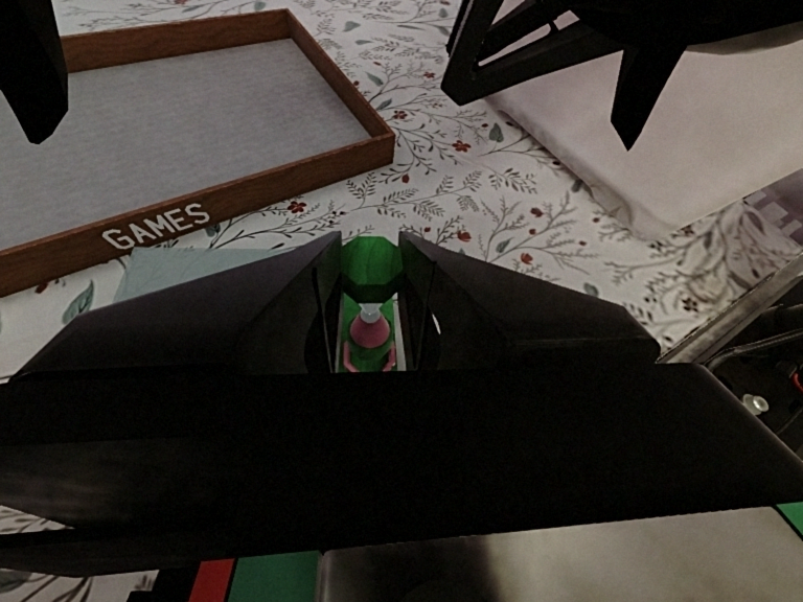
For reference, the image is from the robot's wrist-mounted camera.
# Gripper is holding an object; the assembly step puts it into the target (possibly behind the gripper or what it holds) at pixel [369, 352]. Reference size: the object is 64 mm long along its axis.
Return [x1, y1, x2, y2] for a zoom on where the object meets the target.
[270, 230, 480, 440]
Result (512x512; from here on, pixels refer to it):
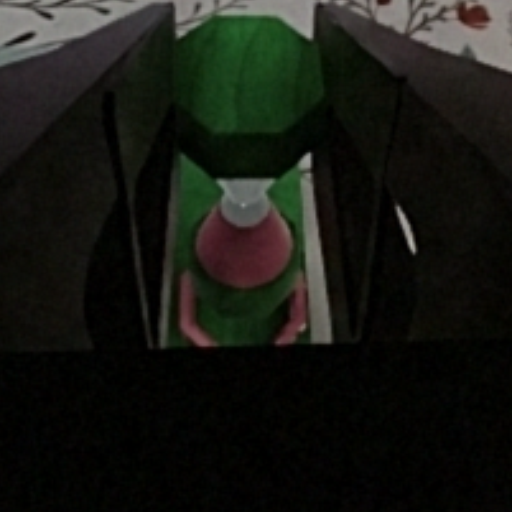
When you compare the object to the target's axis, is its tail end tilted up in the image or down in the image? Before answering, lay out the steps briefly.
Lower end at (244, 270)
50 mm back along its center line: (245, 129)
If it were straight, that would be at (250, 170)
The difference has a component of 42.6 px up in the image
At about 5.95 px/mm, that's 42.6 / 5.95 = 7.2 mm
Its tail end leans asin(7.2 / 50) = 8° that way, so its lower end points down in the image
=> up
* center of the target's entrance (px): (243, 298)
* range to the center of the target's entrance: 18.2 cm
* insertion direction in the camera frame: [-0.12, 0.42, 0.90]
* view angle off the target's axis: 15°
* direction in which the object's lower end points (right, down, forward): [-0.10, 0.55, 0.83]
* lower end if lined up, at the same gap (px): (245, 259)
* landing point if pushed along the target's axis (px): (242, 307)
